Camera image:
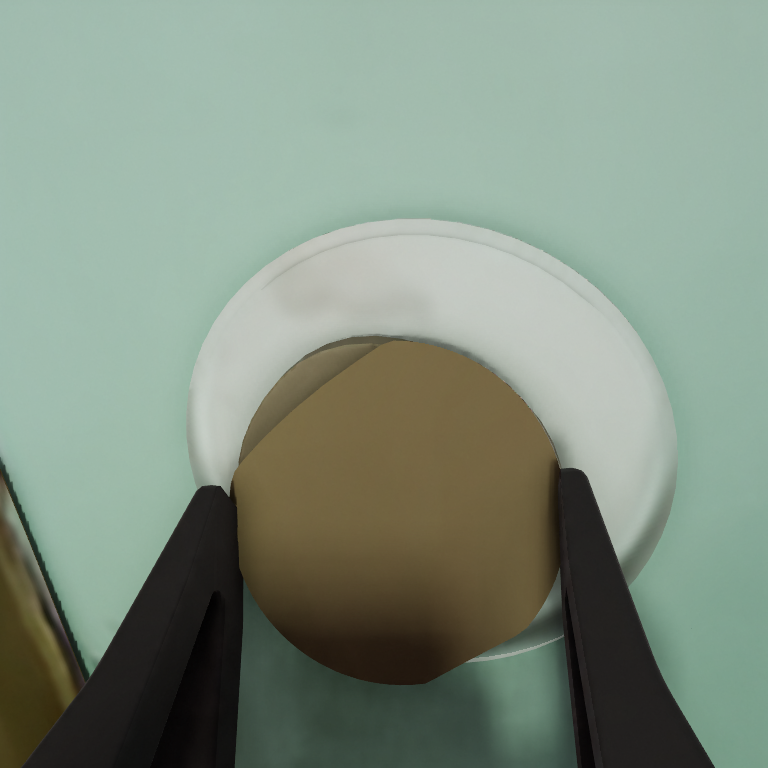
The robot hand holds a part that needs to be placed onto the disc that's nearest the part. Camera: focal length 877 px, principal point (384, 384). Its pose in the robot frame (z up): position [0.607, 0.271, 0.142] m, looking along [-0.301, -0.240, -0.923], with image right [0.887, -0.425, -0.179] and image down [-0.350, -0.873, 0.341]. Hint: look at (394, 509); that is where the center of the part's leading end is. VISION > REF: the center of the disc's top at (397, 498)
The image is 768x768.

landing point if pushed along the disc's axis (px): (404, 481)
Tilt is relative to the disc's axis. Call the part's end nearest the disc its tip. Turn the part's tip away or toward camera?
toward
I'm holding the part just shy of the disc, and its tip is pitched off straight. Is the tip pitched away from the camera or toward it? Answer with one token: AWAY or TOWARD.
AWAY
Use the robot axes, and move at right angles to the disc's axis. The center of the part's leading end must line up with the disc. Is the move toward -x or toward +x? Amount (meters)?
0.0025 m -x
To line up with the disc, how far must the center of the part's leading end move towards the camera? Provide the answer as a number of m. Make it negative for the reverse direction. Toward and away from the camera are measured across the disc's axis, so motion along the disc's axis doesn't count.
-0.0035
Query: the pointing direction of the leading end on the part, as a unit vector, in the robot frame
[-0.12, -0.33, -0.94]
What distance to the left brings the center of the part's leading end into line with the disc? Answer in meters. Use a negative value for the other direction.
+0.0002
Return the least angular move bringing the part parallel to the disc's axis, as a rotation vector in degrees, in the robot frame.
[19, -7, 0]
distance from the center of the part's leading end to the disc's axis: 0.0035 m
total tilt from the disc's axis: 21°
